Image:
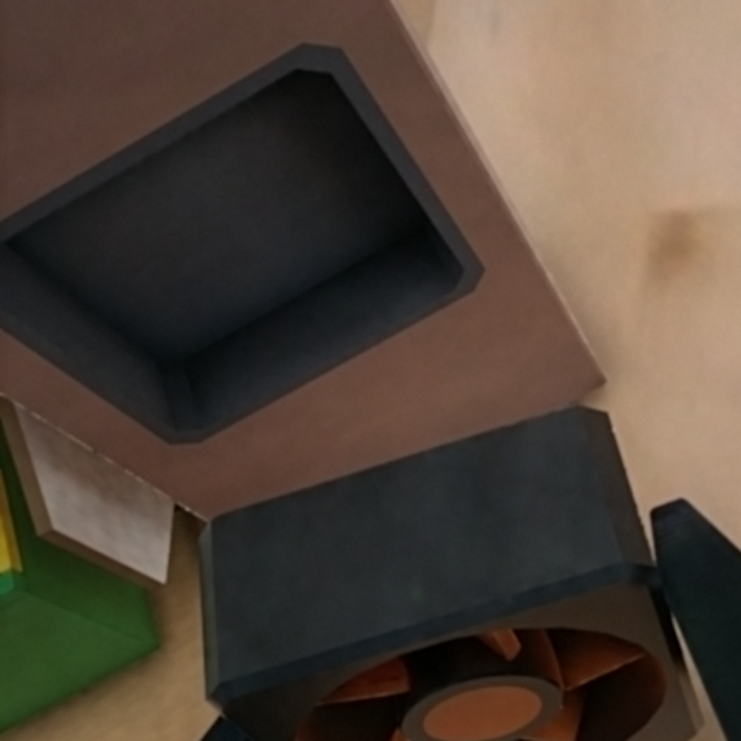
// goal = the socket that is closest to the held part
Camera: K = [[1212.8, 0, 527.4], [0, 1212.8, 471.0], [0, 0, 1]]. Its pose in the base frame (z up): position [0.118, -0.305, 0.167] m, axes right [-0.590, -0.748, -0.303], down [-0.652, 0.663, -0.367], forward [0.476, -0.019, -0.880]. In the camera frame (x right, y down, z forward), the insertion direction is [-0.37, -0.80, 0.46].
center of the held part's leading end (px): (452, 557)
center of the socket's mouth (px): (242, 276)
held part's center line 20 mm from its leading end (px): (484, 724)
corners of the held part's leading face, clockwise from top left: (185, 517), (600, 386), (664, 590), (341, 686)
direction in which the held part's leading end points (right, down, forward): [-0.20, -0.79, 0.58]
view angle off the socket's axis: 49 degrees
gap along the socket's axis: 0.038 m
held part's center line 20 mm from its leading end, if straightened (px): (519, 722)
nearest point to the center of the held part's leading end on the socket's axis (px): (341, 552)
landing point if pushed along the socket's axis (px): (347, 300)
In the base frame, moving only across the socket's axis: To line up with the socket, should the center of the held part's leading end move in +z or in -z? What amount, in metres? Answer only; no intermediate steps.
+z, 0.013 m
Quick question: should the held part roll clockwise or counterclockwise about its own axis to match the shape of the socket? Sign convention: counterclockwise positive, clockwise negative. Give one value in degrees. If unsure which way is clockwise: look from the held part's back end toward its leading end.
+7
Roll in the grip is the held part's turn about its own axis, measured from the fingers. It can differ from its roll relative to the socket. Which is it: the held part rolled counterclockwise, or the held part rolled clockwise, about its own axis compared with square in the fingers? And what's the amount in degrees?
clockwise, 10 degrees
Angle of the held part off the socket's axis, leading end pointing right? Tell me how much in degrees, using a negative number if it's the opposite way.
+10
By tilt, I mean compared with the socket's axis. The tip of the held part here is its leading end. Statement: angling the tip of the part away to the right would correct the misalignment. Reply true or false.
false
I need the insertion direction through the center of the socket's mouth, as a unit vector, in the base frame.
[0.96, -0.26, 0.00]
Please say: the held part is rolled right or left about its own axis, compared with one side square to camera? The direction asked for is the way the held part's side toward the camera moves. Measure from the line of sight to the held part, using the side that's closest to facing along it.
left
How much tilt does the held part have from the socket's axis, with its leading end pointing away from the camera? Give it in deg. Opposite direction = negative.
+7
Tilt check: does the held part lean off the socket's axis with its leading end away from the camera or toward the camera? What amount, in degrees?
away, 7 degrees
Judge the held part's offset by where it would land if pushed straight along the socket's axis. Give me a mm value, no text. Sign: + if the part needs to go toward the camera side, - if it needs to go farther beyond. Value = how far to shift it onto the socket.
11
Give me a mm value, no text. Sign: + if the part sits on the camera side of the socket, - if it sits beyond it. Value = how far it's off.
-11
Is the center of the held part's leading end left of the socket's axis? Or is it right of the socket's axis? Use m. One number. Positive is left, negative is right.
-0.011
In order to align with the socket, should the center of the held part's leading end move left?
yes
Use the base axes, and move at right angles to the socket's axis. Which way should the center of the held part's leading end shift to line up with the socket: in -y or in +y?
+y
